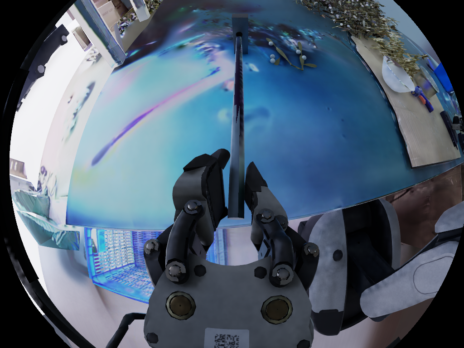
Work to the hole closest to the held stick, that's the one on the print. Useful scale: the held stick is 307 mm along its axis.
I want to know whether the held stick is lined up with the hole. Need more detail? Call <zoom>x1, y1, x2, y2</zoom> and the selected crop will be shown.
<zoom>190, 0, 290, 100</zoom>
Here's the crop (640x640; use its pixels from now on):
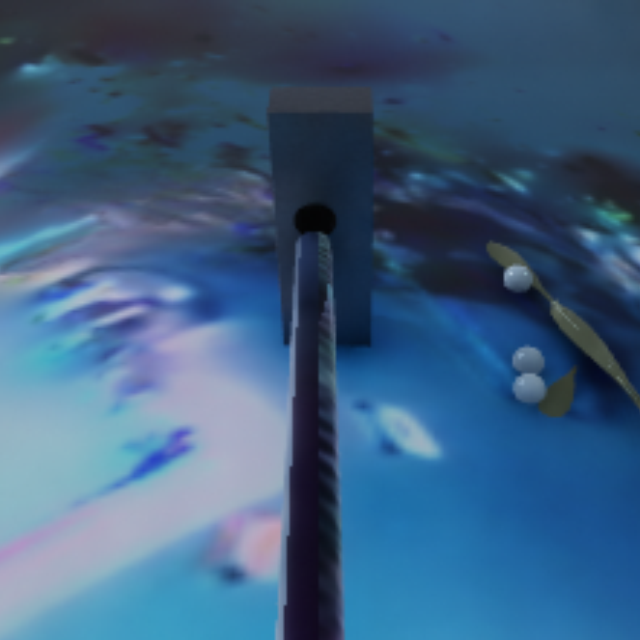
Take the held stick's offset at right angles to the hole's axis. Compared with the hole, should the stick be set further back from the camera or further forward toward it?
Further forward
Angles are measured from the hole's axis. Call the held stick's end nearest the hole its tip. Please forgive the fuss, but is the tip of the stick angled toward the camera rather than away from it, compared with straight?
No
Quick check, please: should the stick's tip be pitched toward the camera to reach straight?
Yes
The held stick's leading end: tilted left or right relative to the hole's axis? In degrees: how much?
Left, 1°
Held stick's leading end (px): x=313, y=246
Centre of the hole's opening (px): x=315, y=221
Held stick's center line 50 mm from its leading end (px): x=313, y=304
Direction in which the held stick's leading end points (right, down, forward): [0.03, -0.92, 0.40]
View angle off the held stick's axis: 19°
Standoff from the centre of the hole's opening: 3.6 mm
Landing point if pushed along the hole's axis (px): x=314, y=241
